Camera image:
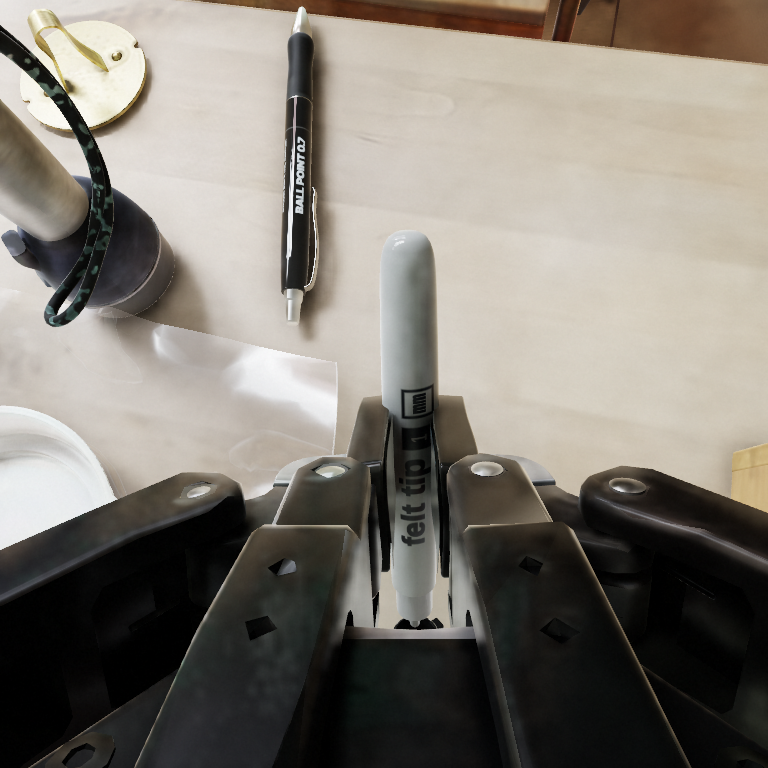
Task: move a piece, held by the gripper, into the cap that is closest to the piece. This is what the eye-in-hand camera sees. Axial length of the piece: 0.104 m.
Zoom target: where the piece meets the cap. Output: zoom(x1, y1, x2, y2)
zoom(340, 540, 490, 690)
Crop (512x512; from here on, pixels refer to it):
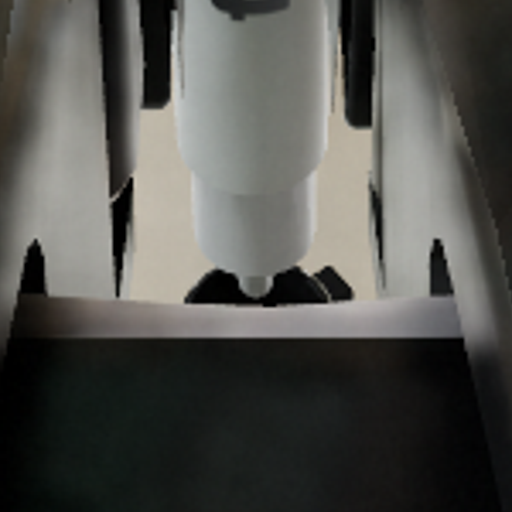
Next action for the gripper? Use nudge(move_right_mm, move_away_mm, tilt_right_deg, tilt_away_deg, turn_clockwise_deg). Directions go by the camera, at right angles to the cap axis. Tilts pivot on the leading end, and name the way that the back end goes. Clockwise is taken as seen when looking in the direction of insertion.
nudge(0.2, 0.0, 0, 0, 0)
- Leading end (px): (255, 290)
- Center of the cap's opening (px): (258, 318)
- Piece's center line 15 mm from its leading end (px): (253, 154)
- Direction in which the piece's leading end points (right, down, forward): [0.04, 0.87, 0.49]
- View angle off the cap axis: 38°
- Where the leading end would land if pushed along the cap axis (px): (256, 318)
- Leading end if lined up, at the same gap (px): (258, 290)
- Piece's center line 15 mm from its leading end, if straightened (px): (254, 154)
